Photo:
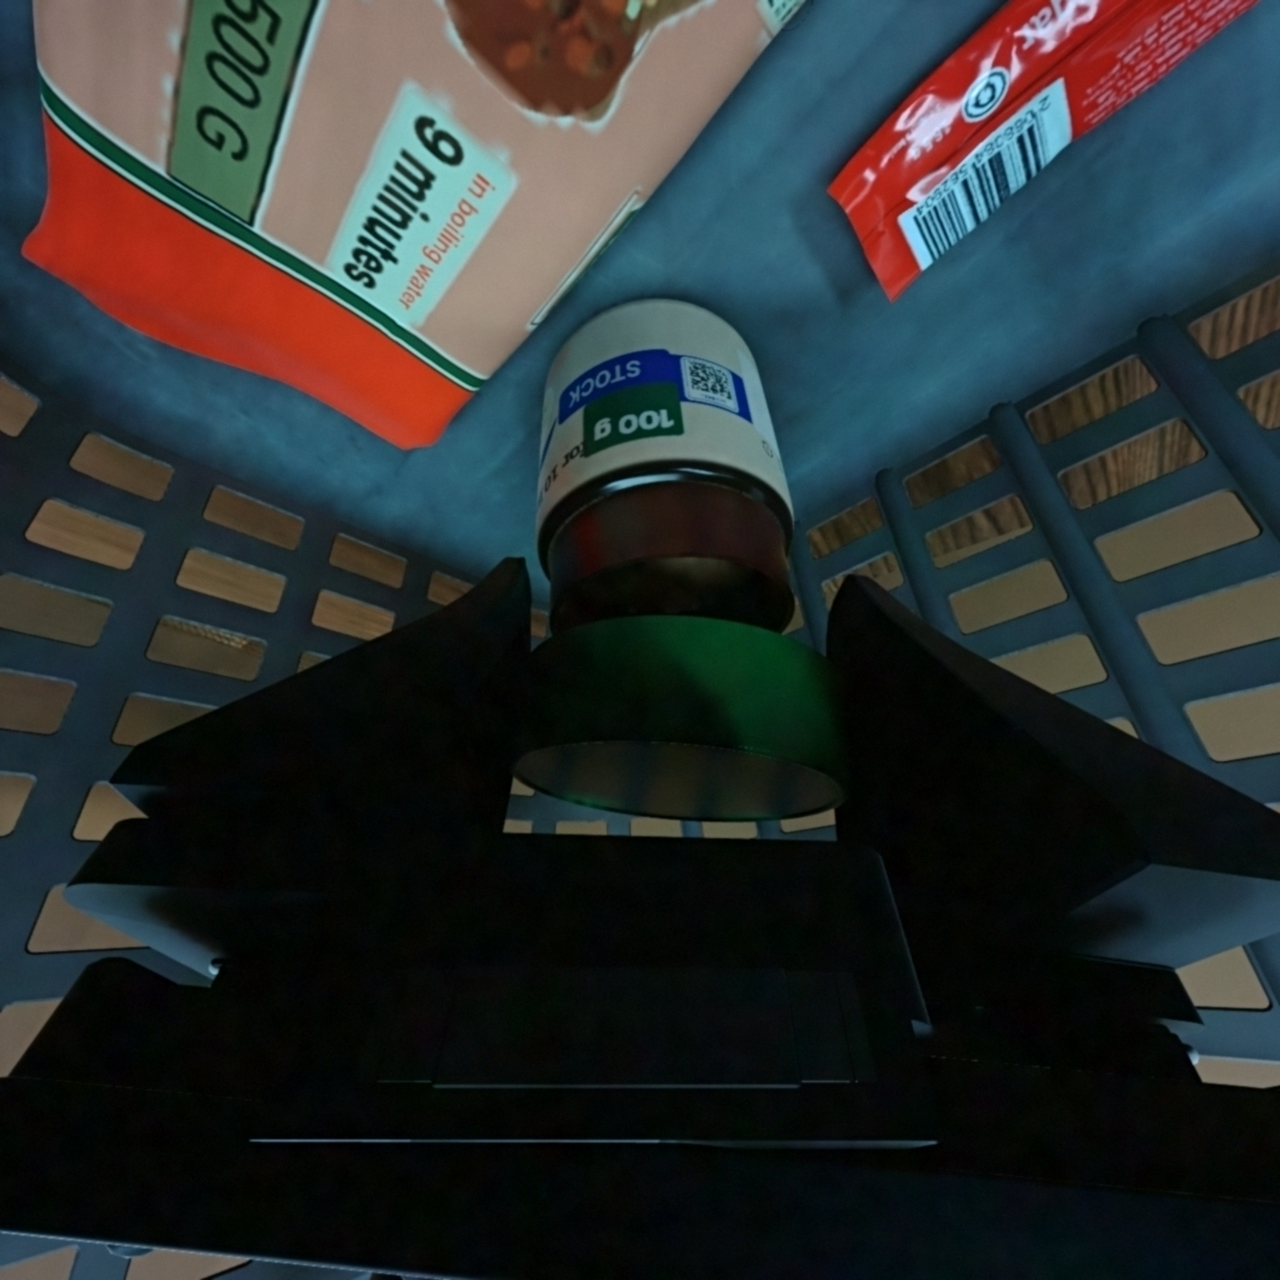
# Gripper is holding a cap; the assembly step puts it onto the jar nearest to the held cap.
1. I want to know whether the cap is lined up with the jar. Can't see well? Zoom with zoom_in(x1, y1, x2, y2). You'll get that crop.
zoom_in(350, 290, 940, 880)
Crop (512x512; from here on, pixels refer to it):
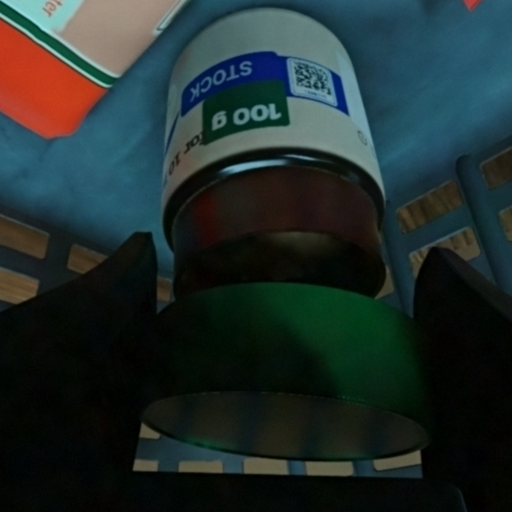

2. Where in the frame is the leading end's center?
[286, 349]

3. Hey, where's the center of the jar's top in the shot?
[279, 291]

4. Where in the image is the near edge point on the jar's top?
[273, 227]

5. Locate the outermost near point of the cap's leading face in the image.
[280, 280]

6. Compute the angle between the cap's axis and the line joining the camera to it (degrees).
68°

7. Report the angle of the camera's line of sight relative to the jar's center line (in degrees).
61°

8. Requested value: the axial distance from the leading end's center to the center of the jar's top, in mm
21.0 mm

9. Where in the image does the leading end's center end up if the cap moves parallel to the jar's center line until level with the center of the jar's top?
[279, 276]

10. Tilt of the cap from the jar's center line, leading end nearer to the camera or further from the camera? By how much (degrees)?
Further, 1°

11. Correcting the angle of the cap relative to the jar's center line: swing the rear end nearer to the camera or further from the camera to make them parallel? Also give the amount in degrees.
Further, 1°

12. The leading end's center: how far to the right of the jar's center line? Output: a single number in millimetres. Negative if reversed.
0.5

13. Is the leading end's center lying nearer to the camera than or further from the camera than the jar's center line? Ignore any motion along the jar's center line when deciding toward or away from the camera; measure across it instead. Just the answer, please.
Nearer

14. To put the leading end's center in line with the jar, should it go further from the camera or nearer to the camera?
Further
